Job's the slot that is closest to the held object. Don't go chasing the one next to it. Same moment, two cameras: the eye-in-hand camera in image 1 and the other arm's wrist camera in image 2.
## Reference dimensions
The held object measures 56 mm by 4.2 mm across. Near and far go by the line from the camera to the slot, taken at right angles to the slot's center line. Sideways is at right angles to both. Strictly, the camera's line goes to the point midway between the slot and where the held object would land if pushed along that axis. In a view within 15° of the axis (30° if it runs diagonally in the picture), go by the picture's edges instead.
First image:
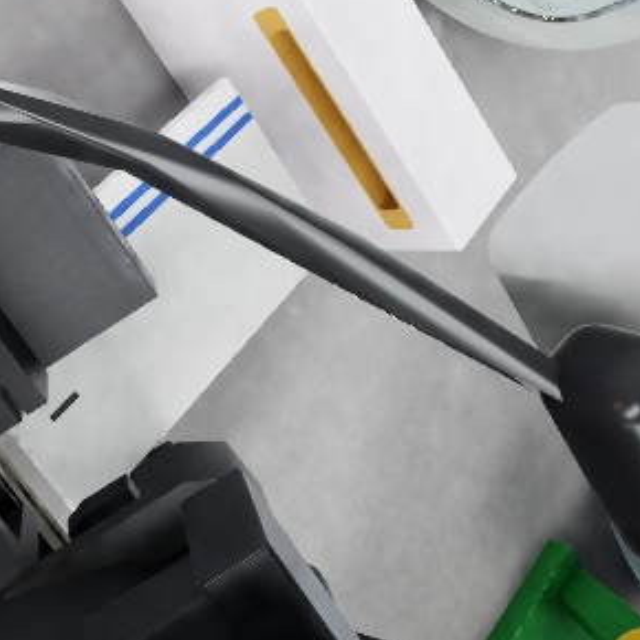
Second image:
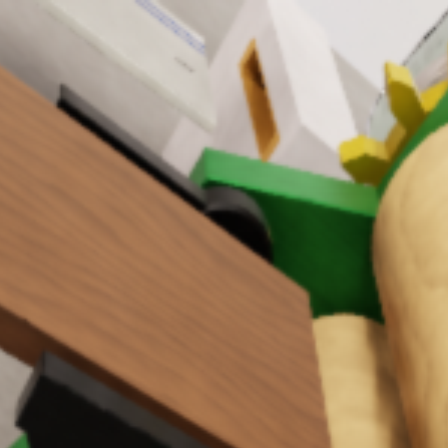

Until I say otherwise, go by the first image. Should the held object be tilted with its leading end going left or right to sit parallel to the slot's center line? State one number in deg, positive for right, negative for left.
-0.3
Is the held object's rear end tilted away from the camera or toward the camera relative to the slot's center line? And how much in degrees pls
1.0° away
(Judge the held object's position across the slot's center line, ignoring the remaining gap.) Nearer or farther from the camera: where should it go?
nearer
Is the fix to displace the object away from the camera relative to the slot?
No
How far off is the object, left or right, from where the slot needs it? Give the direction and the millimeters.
3.5 mm left
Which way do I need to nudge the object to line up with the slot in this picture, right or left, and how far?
Right, 3.5 mm
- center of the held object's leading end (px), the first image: [278, 161]
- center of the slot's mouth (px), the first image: [334, 122]
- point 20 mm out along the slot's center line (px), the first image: [291, 167]
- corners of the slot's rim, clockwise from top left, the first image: [266, 34], [286, 27], [401, 209], [379, 210]
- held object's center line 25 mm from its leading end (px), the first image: [219, 221]
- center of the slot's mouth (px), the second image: [258, 100]
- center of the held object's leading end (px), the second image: [208, 86]
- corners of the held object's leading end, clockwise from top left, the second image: [204, 40], [218, 123], [211, 135], [198, 52]
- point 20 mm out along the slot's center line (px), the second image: [214, 64]
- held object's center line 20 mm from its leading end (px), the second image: [162, 50]
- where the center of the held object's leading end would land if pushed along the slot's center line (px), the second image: [246, 117]
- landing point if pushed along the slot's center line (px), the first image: [316, 123]
